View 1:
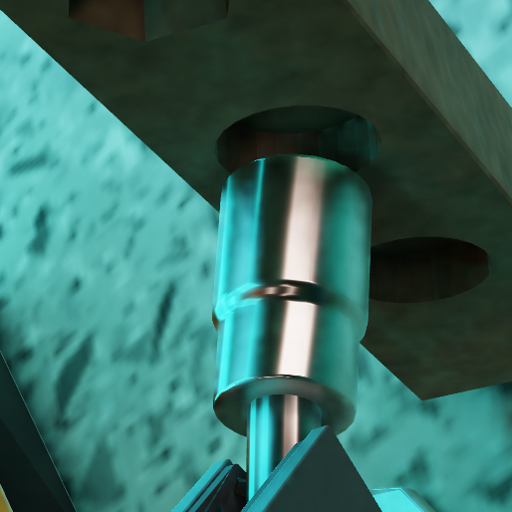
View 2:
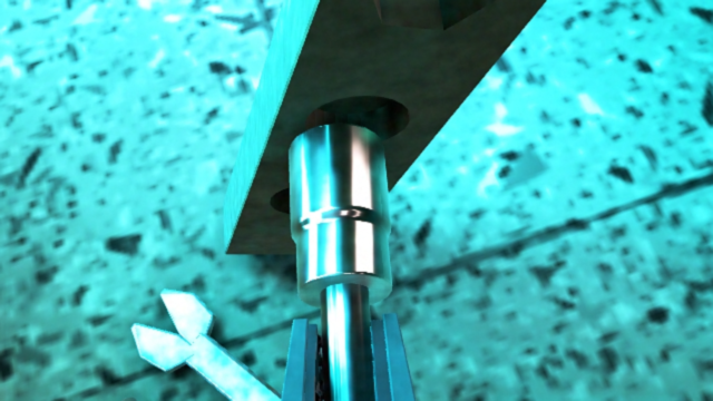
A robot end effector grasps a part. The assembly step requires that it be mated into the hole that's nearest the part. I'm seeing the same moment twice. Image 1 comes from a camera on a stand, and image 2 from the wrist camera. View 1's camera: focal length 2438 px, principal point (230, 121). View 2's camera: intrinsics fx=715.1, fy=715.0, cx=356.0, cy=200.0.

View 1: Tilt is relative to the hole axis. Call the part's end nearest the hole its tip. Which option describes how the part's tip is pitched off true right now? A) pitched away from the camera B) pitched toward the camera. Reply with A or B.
A

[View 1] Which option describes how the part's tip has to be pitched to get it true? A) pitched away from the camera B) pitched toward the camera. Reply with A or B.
B

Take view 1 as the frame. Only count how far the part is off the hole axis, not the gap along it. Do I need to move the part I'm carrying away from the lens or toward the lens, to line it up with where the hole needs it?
I need to move it toward the lens.

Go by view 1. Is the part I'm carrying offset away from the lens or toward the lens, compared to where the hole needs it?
It's offset away from the lens.

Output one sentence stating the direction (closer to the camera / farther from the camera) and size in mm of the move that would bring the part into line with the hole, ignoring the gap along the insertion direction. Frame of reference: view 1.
Move it 9 mm closer to the camera.

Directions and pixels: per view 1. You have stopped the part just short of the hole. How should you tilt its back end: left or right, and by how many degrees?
Right, 6°

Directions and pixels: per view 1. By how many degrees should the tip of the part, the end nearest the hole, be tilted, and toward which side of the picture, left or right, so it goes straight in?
6° to the left

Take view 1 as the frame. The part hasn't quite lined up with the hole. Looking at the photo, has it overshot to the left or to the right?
It has overshot to the left.

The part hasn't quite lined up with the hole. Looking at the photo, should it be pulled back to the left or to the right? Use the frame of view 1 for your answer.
It should be pulled back to the right.

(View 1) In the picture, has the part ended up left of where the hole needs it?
Yes
